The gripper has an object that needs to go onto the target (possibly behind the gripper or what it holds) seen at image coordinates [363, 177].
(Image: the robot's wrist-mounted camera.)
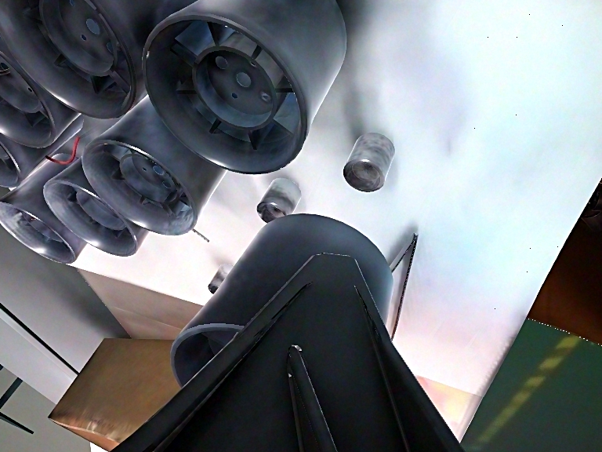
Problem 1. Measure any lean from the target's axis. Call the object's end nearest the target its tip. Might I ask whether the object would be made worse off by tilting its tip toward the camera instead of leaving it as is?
No
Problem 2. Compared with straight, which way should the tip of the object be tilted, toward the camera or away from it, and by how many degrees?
Toward the camera, 11°
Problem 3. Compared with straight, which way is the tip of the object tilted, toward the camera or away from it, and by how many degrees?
Away from the camera, 11°
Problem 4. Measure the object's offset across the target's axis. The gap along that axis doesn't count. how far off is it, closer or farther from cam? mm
farther, 4.7 mm
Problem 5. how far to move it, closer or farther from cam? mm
closer, 4.7 mm
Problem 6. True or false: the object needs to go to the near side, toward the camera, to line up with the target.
True
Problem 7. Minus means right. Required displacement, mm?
-1.0 mm
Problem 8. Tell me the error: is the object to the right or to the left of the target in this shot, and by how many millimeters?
To the left, 1.0 millimeters
